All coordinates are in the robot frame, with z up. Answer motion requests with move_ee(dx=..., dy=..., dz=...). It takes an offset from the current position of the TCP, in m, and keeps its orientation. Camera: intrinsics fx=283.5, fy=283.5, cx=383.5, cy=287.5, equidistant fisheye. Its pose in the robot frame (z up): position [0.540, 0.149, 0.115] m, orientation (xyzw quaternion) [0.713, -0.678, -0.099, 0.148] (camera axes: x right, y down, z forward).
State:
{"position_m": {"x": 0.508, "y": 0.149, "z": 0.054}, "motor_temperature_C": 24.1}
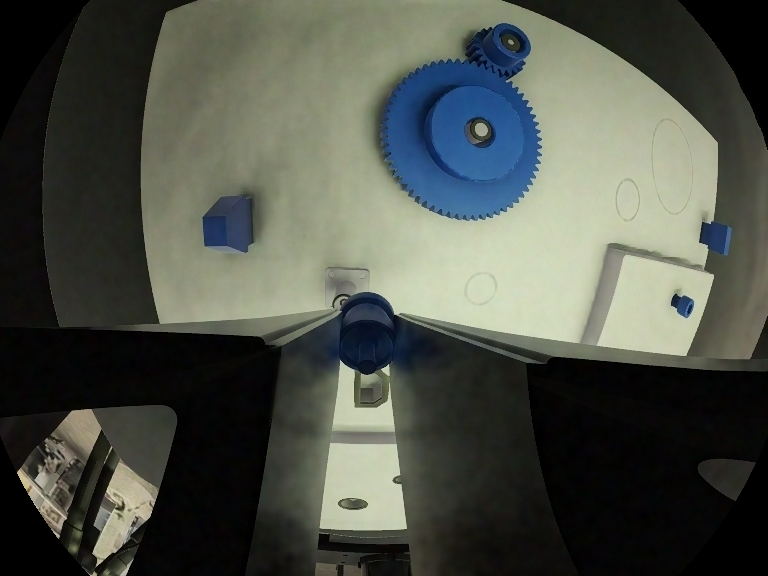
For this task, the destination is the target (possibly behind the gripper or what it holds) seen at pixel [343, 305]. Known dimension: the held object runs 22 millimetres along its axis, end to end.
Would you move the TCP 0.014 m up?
move_ee(dx=0.000, dy=0.000, dz=0.014)
